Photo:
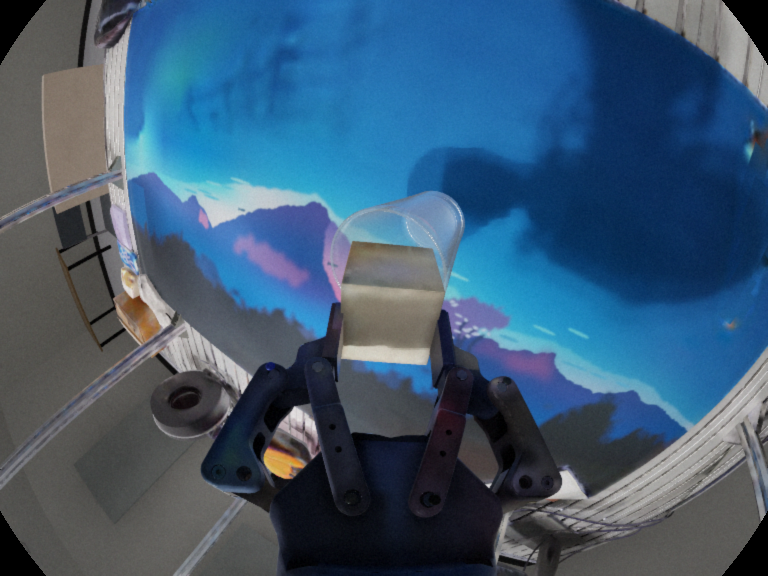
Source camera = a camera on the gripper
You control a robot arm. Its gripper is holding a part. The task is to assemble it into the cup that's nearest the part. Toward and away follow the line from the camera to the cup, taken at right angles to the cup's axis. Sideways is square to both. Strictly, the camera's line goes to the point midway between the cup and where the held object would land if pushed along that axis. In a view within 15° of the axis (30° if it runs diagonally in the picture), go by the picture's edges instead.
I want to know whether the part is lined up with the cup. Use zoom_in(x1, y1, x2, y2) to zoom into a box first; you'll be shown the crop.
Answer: zoom_in(260, 110, 520, 370)
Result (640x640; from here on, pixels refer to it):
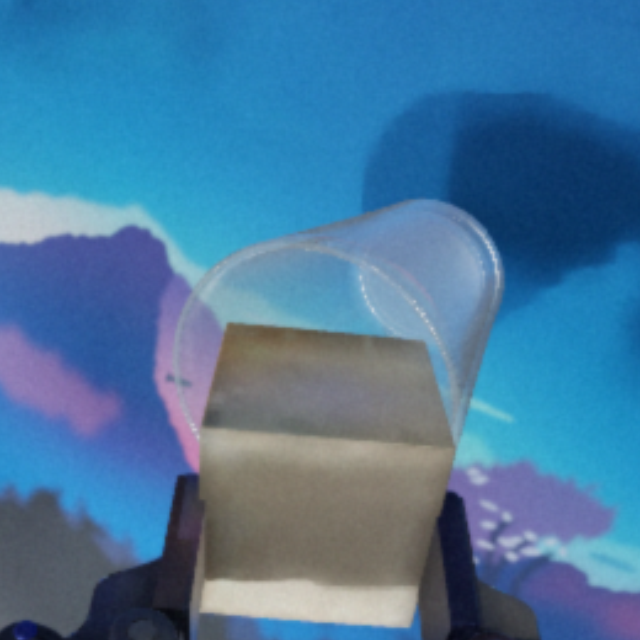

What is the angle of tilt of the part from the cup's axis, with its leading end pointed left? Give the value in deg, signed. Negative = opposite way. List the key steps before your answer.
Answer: Leading end at [316, 416]
50 mm back along its center line: [316, 538]
If it were straight, that would be at [223, 517]
The difference has a component of 79.9 px right
At about 4.7 px/mm, that's 79.9 / 4.7 = 17.0 mm
Its tail end leans asin(17.0 / 50) = 20° that way, so its leading end points left
So: 20

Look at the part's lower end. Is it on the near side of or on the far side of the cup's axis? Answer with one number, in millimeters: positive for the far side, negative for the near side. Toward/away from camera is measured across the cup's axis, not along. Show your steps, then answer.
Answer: Leading end at [316, 416], cup at [305, 396]
Gap along the axis ≈ 13.0 mm
Pushed straight in, it lands at [335, 396]
Its miss has a component of 20.1 px to the near side
Scale that way ≈ 2.92 px/mm
Offset = 20.1 / 2.92 = 6.9 mm
So: -6.9

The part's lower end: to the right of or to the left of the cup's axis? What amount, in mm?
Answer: right, 6.2 mm
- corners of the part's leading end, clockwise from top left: [226, 321], [425, 339], [394, 500], [219, 485]
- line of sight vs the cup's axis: 35 degrees
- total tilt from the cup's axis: 23 degrees
